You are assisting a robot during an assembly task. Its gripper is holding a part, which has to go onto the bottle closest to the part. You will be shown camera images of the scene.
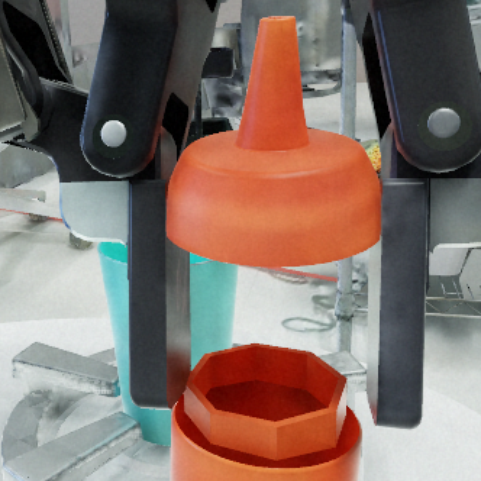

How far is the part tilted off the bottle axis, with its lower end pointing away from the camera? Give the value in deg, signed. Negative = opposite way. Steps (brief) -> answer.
If it were straight, the part would be seen about 73° from end-on
It's seen about 67° from end-on
Its tail end leans 73 - 67 = 6° toward the camera, so its lower end points away from the camera
Final answer: 6

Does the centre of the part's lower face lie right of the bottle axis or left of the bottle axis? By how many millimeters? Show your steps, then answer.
Lower end at (270, 222), bottle at (264, 380)
Gap along the axis ≈ 31.1 mm
Pushed straight on, it lands at (270, 390)
Its miss has a component of 5.9 px right
Scale that way ≈ 5.66 px/mm
Offset = 5.9 / 5.66 = 1.0 mm
Final answer: right, 1.0 mm

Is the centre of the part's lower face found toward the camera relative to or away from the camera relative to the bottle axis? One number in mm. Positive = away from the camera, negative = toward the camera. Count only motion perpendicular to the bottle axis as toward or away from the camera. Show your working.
Lower end at (270, 222), bottle at (264, 380)
Gap along the axis ≈ 31.1 mm
Pushed straight on, it lands at (270, 390)
Its miss has a component of 9.8 px toward the camera
Scale that way ≈ 2.88 px/mm
Offset = 9.8 / 2.88 = 3.4 mm
Final answer: -3.4

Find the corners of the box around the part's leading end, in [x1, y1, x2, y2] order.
[163, 186, 384, 271]

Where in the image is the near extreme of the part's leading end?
(271, 271)

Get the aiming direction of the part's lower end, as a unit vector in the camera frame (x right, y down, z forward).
[0.09, 0.92, 0.38]

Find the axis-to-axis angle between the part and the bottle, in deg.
6°
